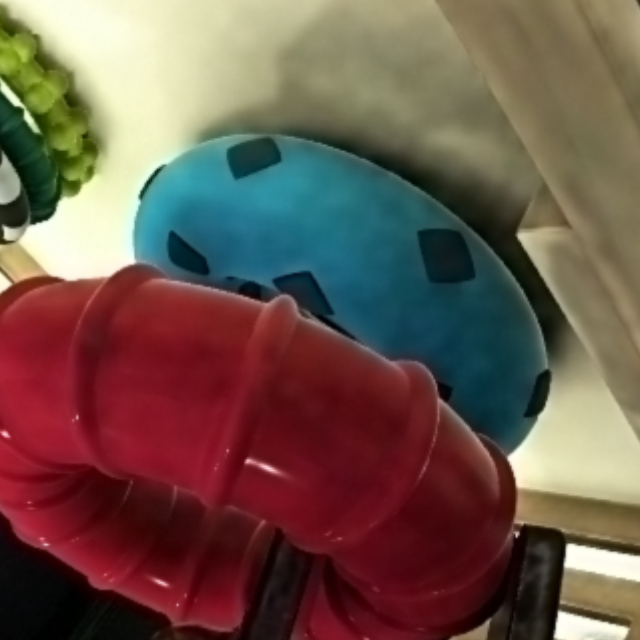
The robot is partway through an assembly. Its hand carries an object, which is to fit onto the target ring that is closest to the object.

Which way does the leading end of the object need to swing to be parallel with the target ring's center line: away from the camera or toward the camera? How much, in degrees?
toward, 13 degrees
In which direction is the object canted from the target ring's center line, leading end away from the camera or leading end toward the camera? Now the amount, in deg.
away, 13 degrees
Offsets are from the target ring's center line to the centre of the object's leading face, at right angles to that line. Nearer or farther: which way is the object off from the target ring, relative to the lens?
Nearer
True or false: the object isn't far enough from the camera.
True
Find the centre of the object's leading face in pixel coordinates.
(244, 431)
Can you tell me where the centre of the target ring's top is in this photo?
(293, 379)
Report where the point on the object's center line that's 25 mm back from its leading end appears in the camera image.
(193, 560)
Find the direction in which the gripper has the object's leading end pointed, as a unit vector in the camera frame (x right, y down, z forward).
[0.28, -0.63, 0.72]
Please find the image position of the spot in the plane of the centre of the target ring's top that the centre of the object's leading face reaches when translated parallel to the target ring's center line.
(309, 336)
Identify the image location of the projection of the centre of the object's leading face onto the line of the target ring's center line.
(236, 462)
